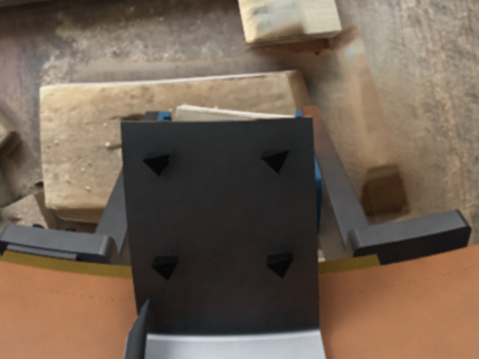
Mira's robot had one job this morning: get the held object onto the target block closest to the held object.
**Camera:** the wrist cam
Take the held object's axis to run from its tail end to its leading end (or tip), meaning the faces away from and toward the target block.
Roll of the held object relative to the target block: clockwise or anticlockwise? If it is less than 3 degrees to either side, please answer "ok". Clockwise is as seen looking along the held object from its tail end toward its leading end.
Clockwise

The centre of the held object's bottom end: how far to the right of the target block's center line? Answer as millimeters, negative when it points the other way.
28.5

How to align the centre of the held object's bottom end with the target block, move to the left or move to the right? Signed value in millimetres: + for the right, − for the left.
-28.5

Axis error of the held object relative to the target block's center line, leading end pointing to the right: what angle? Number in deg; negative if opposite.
0

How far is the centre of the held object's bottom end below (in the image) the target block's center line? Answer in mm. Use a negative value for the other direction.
-5.4

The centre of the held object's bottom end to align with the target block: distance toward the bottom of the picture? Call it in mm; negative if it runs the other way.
5.4
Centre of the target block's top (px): (169, 148)
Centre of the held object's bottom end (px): (235, 142)

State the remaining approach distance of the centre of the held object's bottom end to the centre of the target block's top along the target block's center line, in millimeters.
Can't tell exactly when looking along the axis: probably 8 to 29 mm. A side view would settle it.
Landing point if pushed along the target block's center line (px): (237, 138)
